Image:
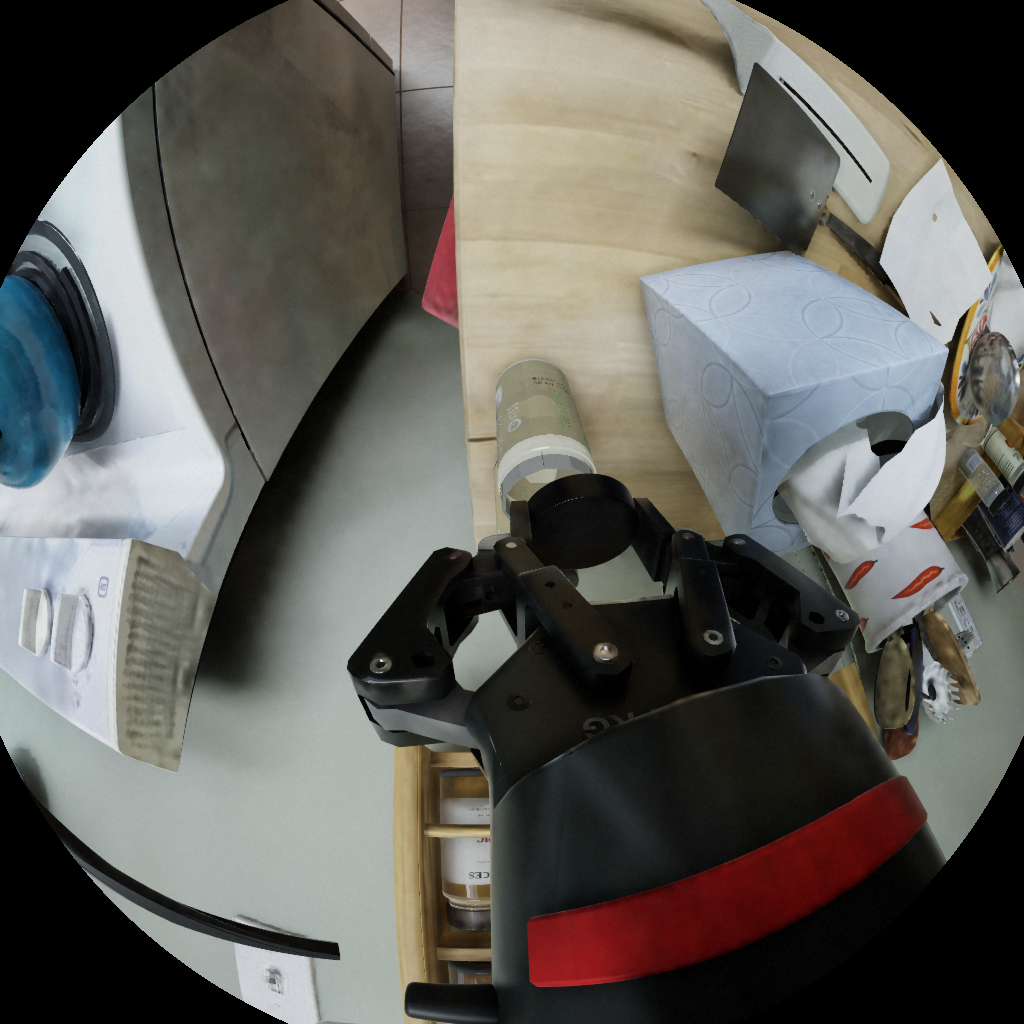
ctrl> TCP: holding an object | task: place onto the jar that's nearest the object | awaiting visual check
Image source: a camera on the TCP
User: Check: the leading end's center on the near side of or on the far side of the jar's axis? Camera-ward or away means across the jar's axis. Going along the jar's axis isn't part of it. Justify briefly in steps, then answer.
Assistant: Leading end at [578, 514], jar at [551, 502]
Gap along the axis ≈ 5.8 mm
Pushed straight on, it lands at [576, 505]
Its miss has a component of 7.4 px to the far side
Scale that way ≈ 1.47 px/mm
Offset = 7.4 / 1.47 = 5.0 mm
Final answer: Far side

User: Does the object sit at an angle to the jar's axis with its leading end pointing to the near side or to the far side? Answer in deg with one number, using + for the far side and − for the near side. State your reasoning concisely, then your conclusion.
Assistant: Leading end at [578, 514]
10 mm back along its center line: [582, 532]
If it were straight, that would be at [582, 532]
The difference has a component of 0.3 px to the near side
At about 1.4 px/mm, that's 0.3 / 1.4 = 0.2 mm
Its tail end leans asin(0.2 / 10) = 1° that way, so its leading end points to the far side
Final answer: 1

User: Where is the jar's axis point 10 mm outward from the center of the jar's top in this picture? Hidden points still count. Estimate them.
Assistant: [553, 519]

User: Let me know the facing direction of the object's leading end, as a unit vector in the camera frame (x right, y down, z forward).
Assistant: [-0.06, -0.73, 0.68]

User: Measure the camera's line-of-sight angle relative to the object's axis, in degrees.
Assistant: 49

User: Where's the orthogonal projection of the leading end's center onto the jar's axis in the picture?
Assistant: [552, 512]
